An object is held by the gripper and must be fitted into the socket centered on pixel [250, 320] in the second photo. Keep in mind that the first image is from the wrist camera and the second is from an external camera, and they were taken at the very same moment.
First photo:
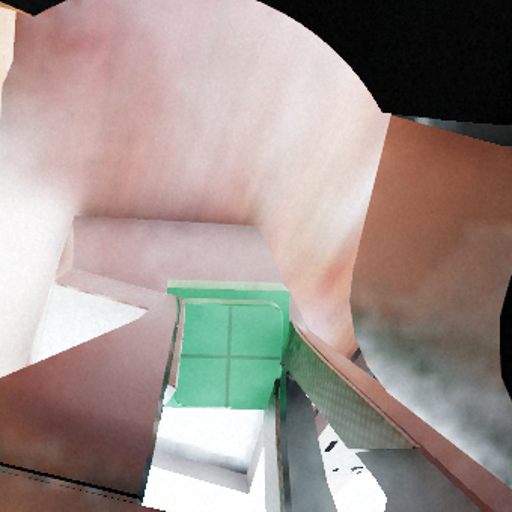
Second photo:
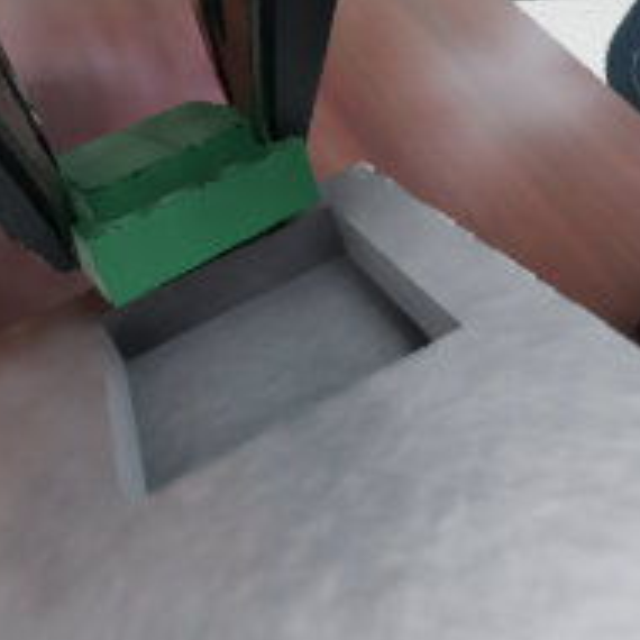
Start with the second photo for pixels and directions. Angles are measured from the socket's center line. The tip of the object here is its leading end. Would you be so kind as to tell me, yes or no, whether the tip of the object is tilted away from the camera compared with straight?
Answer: No

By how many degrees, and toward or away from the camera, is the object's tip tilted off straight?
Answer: 2 degrees, toward the camera.

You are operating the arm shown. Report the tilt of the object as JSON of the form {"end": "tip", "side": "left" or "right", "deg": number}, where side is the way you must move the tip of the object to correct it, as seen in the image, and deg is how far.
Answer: {"end": "tip", "side": "right", "deg": 3}

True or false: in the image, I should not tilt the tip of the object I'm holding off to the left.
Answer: True

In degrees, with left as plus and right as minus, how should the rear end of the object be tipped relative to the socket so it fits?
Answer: +3°

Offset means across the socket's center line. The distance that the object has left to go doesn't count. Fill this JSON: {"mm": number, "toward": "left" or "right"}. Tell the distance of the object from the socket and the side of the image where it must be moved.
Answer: {"mm": 3, "toward": "right"}

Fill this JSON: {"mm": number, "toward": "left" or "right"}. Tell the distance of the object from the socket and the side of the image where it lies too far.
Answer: {"mm": 3, "toward": "left"}

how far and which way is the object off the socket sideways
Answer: 3 mm left

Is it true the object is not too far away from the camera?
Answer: No

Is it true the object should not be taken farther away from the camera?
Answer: Yes

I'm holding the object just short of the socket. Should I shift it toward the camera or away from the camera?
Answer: I should shift it toward the camera.

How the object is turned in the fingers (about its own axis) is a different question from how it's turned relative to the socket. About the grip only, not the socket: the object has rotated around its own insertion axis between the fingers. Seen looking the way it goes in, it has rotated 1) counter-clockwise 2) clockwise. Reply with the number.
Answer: 1

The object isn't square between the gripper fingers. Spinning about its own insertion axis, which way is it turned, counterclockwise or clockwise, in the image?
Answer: counterclockwise

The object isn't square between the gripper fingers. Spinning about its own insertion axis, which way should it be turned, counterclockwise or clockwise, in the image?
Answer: clockwise

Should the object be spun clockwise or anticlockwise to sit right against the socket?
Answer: clockwise

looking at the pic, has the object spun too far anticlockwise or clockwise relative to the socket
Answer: anticlockwise
